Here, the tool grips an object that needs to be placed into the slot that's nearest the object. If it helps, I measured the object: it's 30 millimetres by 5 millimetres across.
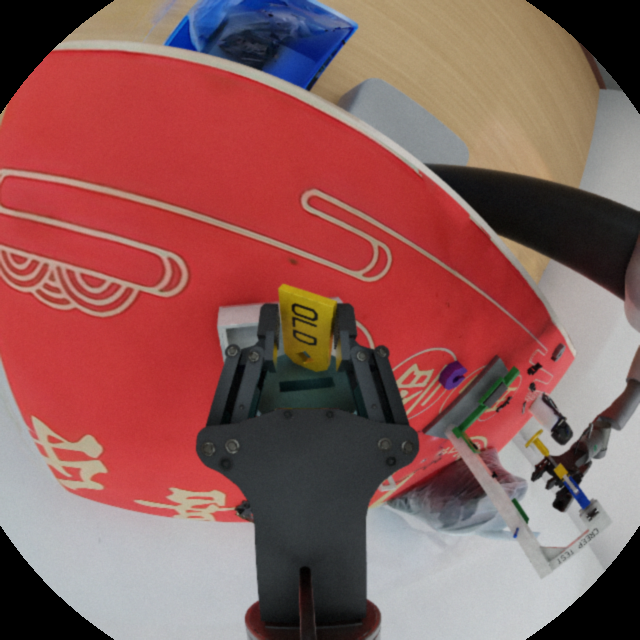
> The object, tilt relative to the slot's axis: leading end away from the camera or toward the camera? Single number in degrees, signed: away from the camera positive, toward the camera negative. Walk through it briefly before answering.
If it were straight, the object would be seen about 49° from end-on
It's seen about 35° from end-on
Its rear end leans 49 - 35 = 14° toward the camera, so its leading end points away from the camera
Answer: 14

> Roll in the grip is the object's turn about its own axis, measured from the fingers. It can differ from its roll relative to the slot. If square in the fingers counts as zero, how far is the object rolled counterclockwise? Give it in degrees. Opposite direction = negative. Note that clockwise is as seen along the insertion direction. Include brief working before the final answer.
Across its leading end, its midline runs from (293, 359) to (320, 370)
Square in the fingers, that would run from (292, 364) to (321, 364)
So it's rolled about 27° clockwise
Answer: -27

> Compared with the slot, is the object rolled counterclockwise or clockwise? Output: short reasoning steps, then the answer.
Across its leading end, its midline runs from (293, 359) to (320, 370)
Matched to the slot, that would run from (292, 366) to (321, 363)
So it's rolled about 35° clockwise
Answer: clockwise

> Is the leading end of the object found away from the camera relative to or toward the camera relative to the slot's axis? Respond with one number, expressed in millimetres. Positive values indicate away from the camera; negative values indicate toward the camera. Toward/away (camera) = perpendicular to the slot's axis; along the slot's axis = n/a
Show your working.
Leading end at (306, 364), slot at (306, 384)
Gap along the axis ≈ 4.3 mm
Pushed straight in, it lands at (306, 369)
Its miss has a component of 14.9 px away from the camera
Scale that way ≈ 1.07 px/mm
Offset = 14.9 / 1.07 = 13.9 mm
Answer: 13.9

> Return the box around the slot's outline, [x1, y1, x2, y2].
[279, 376, 335, 392]

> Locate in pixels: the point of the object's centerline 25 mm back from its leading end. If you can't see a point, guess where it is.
(306, 339)

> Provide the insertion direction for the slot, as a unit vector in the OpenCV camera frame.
[-0.03, 0.86, 0.52]

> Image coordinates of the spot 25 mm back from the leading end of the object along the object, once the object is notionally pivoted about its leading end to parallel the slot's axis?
(306, 332)
